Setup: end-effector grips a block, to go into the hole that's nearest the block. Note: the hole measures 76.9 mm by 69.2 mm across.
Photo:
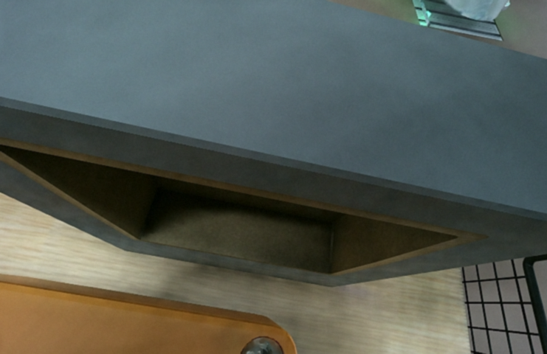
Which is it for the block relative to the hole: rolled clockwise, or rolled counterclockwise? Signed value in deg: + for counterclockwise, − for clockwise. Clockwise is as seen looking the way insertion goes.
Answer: 2
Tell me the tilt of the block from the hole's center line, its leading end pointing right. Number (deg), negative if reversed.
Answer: 0
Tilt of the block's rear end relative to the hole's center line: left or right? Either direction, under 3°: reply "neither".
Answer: neither
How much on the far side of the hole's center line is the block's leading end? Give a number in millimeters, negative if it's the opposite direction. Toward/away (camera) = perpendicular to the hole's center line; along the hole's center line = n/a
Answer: 12.1
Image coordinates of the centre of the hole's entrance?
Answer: (238, 238)
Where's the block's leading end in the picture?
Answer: (149, 296)
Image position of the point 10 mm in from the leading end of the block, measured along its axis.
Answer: (134, 339)
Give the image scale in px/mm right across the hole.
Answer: 3.6
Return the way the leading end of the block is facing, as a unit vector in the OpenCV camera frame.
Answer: [0.15, -0.89, 0.44]
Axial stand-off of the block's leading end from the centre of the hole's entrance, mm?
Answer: 17.7 mm
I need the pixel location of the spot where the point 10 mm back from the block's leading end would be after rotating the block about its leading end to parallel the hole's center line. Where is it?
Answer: (134, 339)
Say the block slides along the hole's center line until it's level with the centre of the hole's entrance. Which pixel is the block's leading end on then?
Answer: (170, 232)
